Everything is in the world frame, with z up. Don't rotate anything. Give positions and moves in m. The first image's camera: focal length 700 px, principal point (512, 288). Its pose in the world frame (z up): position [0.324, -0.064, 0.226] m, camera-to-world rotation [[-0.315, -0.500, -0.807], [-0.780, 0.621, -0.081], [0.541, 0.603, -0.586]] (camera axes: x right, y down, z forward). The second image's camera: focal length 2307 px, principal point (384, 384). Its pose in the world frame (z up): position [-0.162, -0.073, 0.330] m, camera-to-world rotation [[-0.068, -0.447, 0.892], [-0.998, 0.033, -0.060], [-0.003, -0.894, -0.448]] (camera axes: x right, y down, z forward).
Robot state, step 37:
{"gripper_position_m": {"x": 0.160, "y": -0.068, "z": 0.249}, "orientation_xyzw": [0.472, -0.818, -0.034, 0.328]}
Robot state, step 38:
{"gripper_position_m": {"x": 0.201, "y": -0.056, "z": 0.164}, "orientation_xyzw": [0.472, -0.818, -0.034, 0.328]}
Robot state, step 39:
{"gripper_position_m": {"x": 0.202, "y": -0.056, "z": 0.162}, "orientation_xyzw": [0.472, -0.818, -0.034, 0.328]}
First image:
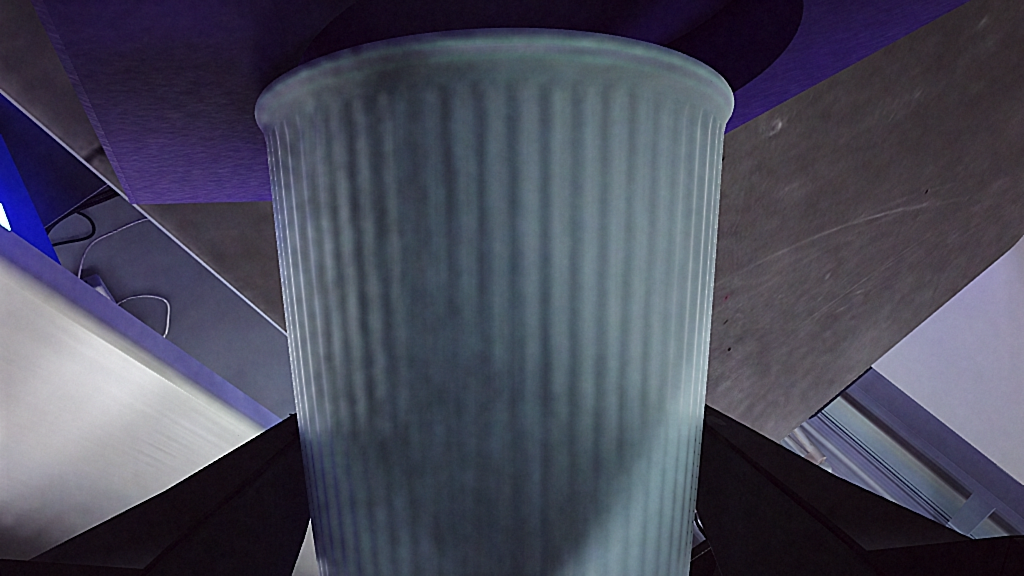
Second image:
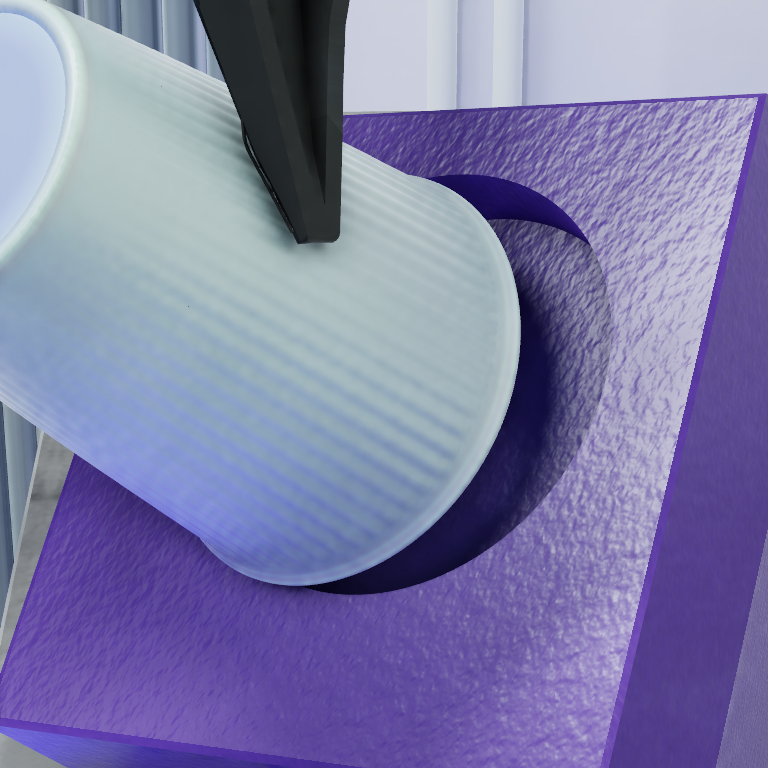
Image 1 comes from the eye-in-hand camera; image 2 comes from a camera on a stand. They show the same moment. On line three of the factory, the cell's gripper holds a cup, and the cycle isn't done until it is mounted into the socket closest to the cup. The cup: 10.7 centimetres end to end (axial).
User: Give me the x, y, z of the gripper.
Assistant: {"x": 0.202, "y": -0.056, "z": 0.162}

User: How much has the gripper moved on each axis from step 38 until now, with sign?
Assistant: {"x": 0.001, "y": 0.000, "z": -0.002}

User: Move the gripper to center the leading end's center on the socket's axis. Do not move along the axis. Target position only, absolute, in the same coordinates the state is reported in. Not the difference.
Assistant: {"x": 0.199, "y": -0.065, "z": 0.166}
